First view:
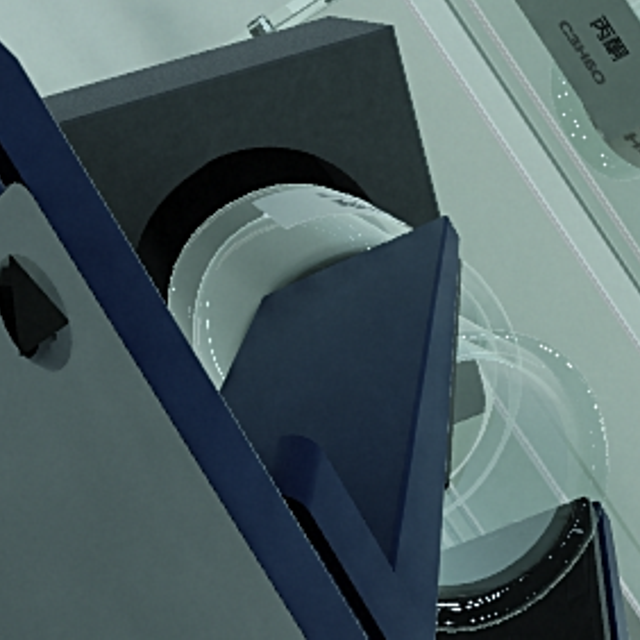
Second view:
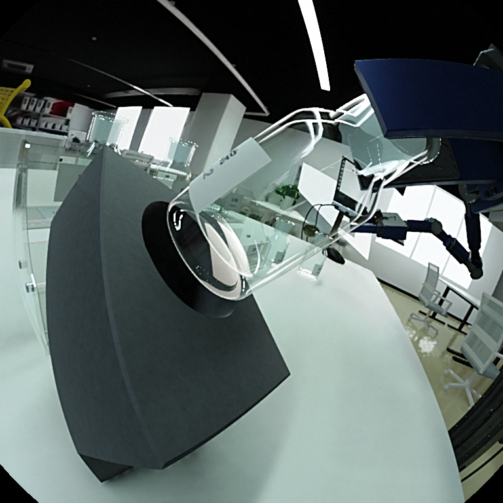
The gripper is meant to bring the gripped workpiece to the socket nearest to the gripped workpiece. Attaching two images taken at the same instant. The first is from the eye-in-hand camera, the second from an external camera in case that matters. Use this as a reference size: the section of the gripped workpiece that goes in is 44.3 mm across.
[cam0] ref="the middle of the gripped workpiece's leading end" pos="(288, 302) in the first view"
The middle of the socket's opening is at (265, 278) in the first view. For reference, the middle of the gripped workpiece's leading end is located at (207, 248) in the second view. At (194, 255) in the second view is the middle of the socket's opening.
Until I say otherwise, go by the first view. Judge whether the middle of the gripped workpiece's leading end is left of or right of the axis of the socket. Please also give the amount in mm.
Right, 3.4 mm

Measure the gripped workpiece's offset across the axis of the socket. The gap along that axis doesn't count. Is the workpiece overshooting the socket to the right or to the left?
right

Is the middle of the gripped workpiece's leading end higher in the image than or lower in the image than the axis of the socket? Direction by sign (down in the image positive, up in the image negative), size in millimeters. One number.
3.8

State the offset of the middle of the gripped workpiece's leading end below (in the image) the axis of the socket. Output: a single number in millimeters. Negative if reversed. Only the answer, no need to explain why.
3.8

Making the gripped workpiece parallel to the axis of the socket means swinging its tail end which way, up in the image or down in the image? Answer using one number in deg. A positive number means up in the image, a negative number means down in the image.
0
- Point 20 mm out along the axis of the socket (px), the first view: (292, 305)
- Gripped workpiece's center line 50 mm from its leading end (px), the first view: (371, 384)
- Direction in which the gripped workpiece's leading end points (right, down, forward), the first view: [-0.32, -0.09, 0.94]
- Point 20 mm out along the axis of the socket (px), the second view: (241, 223)
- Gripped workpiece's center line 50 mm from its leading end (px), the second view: (326, 169)
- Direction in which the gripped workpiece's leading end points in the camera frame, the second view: [-0.82, 0.53, 0.23]
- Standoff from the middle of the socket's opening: 3.5 mm
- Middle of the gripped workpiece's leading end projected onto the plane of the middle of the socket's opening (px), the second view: (200, 253)
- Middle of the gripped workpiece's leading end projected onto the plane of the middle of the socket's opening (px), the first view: (283, 297)
